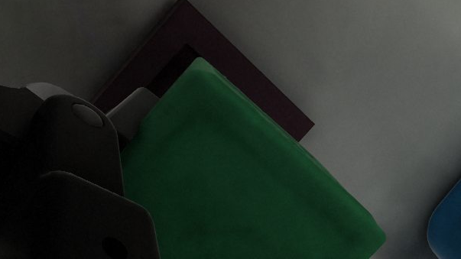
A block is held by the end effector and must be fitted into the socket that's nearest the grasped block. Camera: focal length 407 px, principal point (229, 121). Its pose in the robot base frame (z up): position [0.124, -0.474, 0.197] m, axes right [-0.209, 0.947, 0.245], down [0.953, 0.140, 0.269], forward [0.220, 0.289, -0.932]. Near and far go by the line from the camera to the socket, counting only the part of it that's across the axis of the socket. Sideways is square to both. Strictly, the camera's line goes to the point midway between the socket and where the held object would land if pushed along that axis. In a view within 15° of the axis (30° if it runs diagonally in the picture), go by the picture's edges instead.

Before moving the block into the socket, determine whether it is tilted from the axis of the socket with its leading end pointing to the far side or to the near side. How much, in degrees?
8 deg to the far side

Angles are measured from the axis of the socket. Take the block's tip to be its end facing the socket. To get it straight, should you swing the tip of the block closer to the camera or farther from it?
closer

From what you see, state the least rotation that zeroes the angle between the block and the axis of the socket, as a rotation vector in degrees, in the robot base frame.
[-11, 1, 0]

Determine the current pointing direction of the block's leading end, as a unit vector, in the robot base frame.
[0.02, 0.20, -0.98]

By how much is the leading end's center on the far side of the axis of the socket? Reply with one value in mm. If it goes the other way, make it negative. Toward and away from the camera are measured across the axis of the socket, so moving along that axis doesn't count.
-4

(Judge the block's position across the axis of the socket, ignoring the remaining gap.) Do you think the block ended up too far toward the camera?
Yes

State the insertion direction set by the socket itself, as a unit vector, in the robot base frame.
[0.00, 0.00, -1.00]

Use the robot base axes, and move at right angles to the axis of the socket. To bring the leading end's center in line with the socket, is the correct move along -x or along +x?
+x

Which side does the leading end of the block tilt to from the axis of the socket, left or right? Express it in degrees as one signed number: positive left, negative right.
-8

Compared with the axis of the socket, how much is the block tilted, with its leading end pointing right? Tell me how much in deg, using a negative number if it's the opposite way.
8

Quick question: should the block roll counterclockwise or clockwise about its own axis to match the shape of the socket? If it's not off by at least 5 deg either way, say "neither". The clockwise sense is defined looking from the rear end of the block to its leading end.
neither

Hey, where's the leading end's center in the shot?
(206, 170)

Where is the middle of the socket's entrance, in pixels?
(191, 132)

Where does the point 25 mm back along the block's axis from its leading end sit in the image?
(206, 201)

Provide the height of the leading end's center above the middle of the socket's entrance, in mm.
51

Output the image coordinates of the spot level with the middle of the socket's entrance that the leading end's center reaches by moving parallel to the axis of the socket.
(184, 126)

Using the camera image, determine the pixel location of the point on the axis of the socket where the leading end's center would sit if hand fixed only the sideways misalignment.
(215, 177)
